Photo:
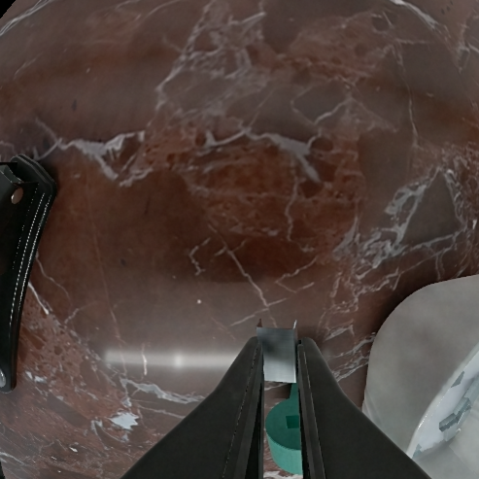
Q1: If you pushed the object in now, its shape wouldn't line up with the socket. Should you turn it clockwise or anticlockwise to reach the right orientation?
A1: Turn it anticlockwise.

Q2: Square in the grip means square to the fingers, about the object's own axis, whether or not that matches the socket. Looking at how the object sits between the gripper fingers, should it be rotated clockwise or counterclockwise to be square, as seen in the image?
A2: Counterclockwise

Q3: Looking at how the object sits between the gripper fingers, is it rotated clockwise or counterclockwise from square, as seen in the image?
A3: Clockwise

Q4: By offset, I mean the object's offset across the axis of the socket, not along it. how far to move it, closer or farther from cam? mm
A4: farther, 5.3 mm

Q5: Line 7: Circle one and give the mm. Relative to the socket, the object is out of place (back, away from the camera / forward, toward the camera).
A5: Forward, toward the camera, 5.3 mm

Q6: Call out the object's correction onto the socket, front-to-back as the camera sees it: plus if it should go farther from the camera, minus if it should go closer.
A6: +5.3 mm

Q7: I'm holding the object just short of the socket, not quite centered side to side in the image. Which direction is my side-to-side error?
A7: Leftward.
